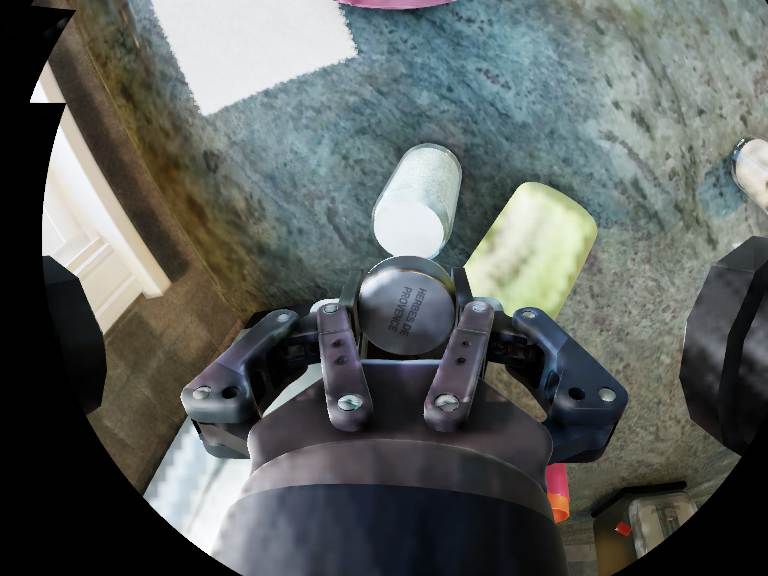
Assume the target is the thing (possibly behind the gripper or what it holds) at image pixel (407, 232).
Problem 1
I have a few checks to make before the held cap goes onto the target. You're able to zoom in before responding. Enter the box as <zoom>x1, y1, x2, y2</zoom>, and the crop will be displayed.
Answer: <zoom>310, 150, 510, 350</zoom>
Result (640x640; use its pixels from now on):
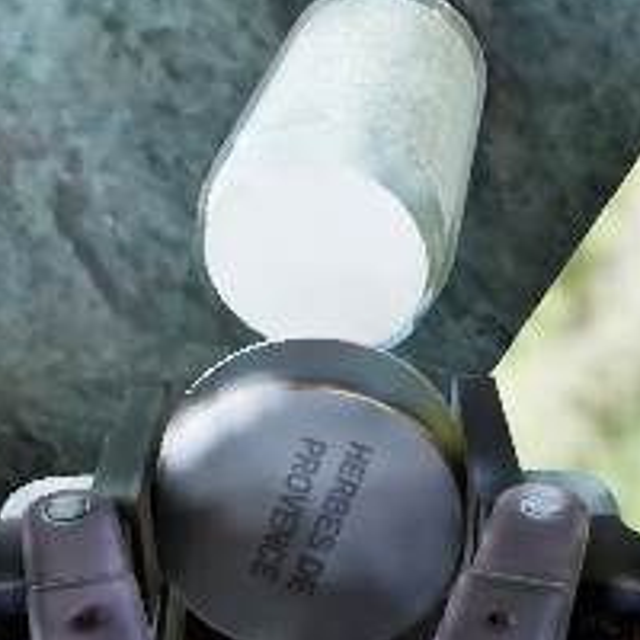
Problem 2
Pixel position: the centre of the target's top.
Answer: [313, 263]
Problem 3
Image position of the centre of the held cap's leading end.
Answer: [313, 476]
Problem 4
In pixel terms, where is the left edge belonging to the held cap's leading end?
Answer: [163, 433]
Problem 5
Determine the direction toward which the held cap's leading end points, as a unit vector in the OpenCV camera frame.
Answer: [0.10, -0.46, 0.88]
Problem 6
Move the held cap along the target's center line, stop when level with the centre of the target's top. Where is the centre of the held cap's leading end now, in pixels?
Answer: [352, 344]
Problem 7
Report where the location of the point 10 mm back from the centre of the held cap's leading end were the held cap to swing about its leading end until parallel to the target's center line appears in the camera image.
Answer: [299, 523]
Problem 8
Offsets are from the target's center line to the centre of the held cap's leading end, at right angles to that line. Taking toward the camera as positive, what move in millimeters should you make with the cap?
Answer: 12.7 mm
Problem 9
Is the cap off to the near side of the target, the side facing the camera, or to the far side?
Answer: far
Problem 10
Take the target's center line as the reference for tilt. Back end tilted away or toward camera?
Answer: toward
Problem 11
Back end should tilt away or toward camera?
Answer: away
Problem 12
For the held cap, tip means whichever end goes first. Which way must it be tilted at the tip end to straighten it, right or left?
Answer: right
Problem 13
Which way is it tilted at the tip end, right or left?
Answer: left
